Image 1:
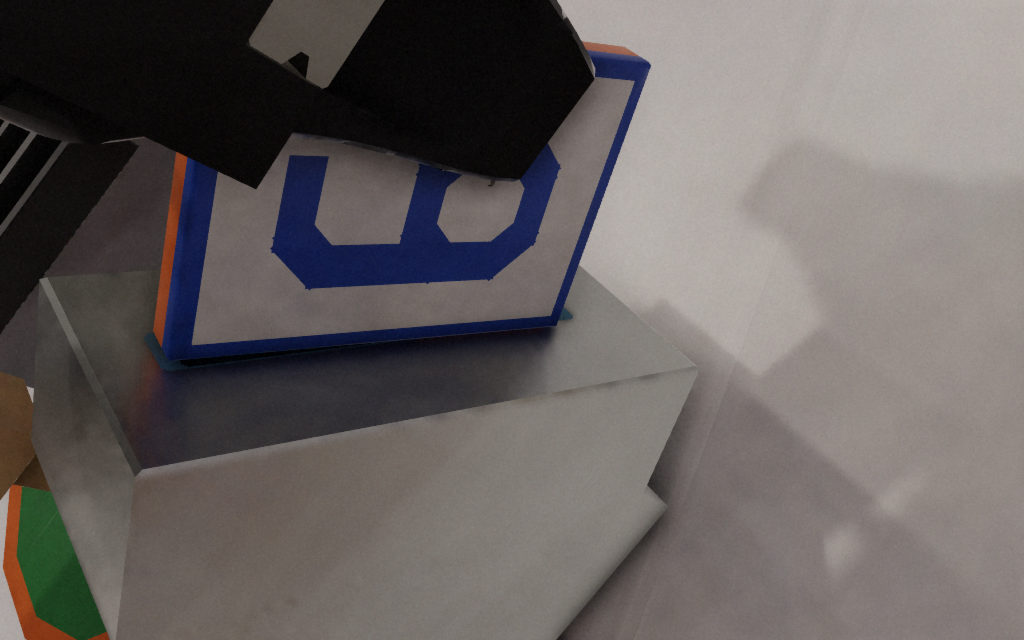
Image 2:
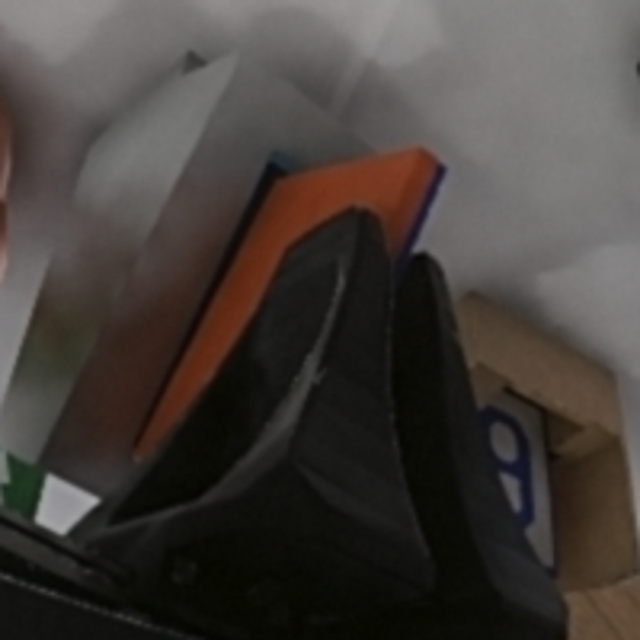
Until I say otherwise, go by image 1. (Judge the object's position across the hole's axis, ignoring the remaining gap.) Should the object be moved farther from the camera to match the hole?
Yes

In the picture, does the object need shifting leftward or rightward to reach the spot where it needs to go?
It needs shifting rightward.

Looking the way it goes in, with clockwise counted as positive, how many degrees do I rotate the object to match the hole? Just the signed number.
-2

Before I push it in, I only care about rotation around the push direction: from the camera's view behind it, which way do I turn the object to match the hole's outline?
Counterclockwise
